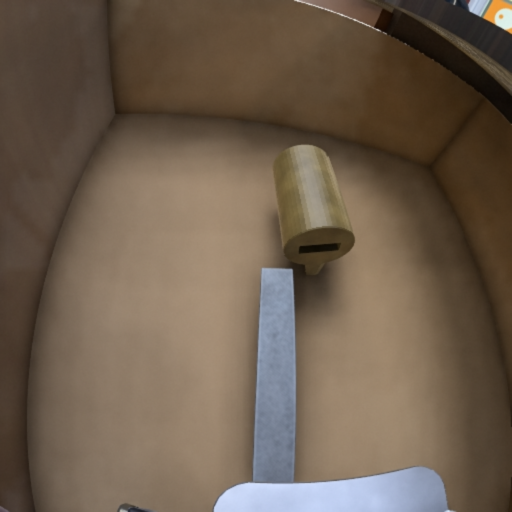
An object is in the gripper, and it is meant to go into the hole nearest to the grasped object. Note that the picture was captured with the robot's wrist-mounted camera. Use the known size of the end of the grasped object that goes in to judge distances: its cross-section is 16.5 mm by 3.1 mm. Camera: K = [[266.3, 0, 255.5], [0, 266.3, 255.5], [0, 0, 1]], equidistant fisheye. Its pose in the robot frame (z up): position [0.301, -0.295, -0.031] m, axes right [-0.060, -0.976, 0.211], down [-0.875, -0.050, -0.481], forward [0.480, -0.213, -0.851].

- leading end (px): (276, 269)
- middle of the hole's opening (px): (319, 248)
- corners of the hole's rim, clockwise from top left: (299, 246), (341, 242), (338, 250), (298, 253)
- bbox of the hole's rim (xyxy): [298, 242, 341, 253]
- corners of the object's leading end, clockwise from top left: (261, 267), (293, 268), (292, 271), (261, 269)
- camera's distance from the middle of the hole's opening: 13.2 cm
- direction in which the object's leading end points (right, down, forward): [0.03, -0.88, 0.48]
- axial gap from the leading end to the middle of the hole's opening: 7.3 mm
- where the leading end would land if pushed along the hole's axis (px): (275, 256)
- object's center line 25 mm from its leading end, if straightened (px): (281, 318)

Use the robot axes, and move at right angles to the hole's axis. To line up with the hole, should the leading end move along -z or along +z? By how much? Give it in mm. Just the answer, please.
10.2 mm +z

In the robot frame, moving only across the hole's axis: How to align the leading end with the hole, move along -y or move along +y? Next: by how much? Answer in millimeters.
19.9 mm -y

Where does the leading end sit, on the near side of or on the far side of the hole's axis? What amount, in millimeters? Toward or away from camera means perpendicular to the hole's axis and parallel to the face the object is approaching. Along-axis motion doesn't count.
1.1 mm to the far side

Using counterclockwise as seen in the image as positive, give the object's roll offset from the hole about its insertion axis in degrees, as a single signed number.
-5

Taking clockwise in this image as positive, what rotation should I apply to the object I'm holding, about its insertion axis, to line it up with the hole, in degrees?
-5°

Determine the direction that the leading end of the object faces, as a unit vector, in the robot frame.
[1.00, -0.09, 0.02]

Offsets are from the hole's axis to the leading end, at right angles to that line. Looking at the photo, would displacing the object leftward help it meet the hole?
No

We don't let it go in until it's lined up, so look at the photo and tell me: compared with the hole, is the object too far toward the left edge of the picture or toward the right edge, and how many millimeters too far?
Toward the left edge, 22.4 mm

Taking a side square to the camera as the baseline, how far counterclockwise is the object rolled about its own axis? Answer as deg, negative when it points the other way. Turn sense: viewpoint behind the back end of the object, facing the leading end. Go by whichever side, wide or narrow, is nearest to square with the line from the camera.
-5

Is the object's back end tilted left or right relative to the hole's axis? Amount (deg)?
5° left

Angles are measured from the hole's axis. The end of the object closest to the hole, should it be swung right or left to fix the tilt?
It should be swung left.

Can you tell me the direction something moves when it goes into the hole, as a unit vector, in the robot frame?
[1.00, 0.00, 0.00]
